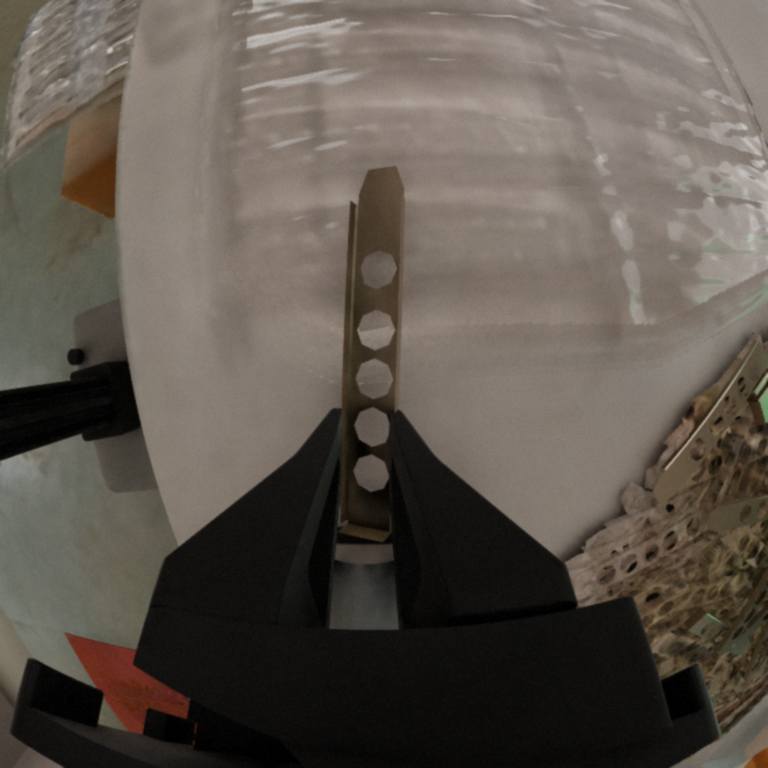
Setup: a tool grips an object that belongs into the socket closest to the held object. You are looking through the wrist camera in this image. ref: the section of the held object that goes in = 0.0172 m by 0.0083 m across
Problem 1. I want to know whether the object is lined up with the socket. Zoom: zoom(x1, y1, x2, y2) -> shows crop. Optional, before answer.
zoom(240, 340, 490, 590)
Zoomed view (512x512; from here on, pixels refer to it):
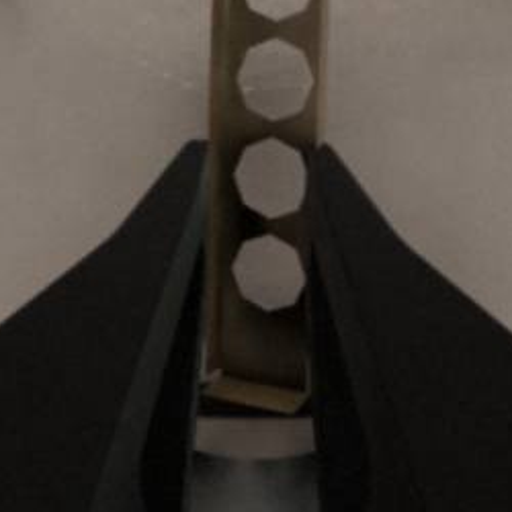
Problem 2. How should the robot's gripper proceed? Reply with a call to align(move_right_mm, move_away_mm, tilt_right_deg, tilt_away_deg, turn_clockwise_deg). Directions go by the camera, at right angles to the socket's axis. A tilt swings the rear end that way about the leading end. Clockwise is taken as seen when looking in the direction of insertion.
align(0.2, -0.6, -1, 0, -23)
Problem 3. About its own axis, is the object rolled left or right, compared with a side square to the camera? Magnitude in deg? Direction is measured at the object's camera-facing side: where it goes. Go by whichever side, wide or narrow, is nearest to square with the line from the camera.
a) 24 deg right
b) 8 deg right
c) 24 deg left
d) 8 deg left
c
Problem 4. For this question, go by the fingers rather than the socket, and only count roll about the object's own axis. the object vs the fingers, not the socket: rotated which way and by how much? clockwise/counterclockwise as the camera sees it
clockwise, 24°
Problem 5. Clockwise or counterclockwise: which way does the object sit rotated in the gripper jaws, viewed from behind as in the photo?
Clockwise
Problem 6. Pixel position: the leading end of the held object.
(255, 393)
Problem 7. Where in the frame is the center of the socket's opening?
(256, 399)
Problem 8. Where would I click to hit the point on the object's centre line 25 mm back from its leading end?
(257, 243)
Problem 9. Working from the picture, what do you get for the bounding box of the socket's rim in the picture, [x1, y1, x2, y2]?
[189, 382, 324, 416]
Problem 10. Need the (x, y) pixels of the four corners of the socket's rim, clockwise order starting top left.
(195, 382), (319, 383), (324, 416), (189, 416)
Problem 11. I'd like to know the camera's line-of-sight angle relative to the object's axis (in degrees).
63
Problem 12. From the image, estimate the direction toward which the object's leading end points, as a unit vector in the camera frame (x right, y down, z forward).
[-0.02, 1.00, 0.09]
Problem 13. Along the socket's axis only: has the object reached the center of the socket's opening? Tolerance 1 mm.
Yes
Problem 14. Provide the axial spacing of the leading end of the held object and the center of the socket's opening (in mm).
1
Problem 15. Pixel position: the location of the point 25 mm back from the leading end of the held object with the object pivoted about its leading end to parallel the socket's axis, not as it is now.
(255, 243)
